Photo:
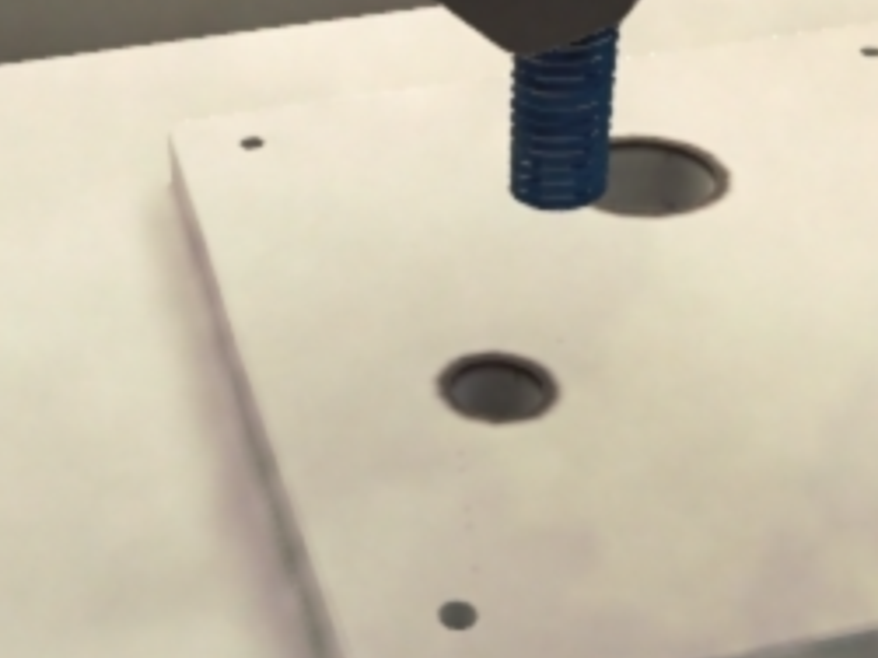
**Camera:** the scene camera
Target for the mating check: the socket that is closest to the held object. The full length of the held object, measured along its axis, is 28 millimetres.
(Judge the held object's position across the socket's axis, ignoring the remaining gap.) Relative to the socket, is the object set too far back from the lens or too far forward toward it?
Too far forward toward the lens, 13 mm.

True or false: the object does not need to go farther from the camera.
False

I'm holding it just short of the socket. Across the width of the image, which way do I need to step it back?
To the left.

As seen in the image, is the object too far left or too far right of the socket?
Too far right

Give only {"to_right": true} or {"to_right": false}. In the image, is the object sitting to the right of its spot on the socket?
{"to_right": true}
